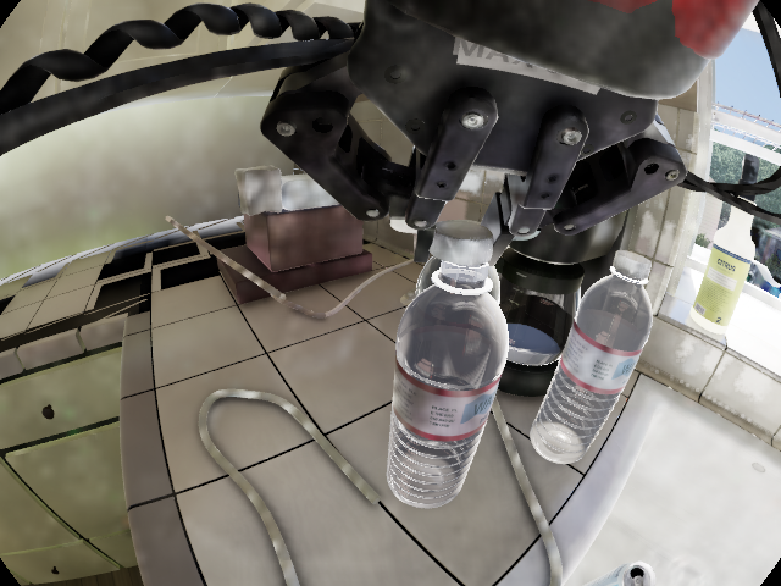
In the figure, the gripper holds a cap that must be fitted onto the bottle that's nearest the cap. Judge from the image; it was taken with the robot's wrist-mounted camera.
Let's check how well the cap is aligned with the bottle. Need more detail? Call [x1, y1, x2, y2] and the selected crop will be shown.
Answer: [390, 210, 520, 340]
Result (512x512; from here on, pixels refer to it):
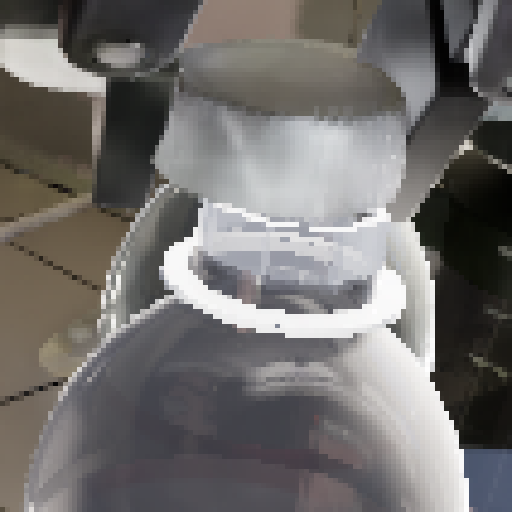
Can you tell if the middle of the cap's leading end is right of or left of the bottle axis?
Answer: left
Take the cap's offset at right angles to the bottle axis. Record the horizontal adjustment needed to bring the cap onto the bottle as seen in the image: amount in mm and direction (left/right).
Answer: 3.0 mm right
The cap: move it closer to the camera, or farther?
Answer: Farther
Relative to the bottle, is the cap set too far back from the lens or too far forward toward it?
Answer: Too far forward toward the lens, 8.3 mm.
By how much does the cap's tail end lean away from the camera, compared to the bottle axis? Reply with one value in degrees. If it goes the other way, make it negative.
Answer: -4
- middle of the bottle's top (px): [295, 196]
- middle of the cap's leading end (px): [275, 166]
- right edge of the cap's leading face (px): [399, 185]
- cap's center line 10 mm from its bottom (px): [285, 86]
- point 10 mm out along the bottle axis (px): [305, 120]
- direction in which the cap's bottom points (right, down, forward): [-0.03, 0.86, 0.50]
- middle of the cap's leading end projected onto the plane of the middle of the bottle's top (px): [268, 214]
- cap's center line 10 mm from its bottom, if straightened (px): [285, 84]
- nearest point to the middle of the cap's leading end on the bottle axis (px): [302, 149]
